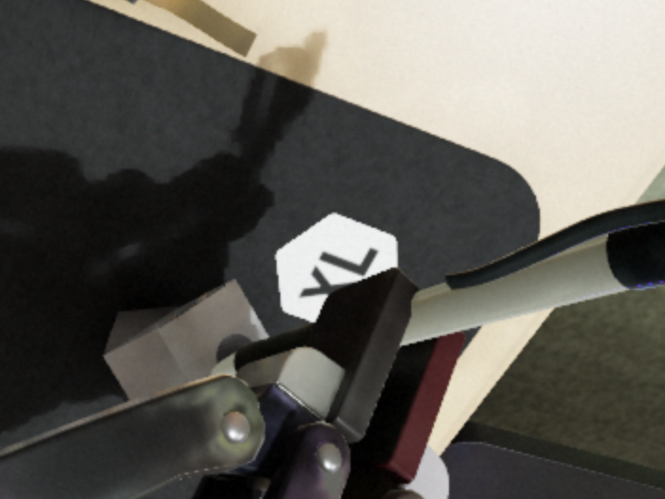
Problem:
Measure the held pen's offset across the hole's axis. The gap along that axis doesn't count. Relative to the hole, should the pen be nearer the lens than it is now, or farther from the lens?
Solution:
Farther

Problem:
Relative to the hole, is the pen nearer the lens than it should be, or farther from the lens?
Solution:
Nearer

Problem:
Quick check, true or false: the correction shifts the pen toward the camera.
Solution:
False

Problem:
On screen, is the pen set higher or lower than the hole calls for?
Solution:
lower

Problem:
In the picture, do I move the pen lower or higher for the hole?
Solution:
Move it higher in the picture.

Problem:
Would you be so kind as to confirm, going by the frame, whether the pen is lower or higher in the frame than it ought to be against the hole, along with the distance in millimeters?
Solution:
Lower, 1.7 mm
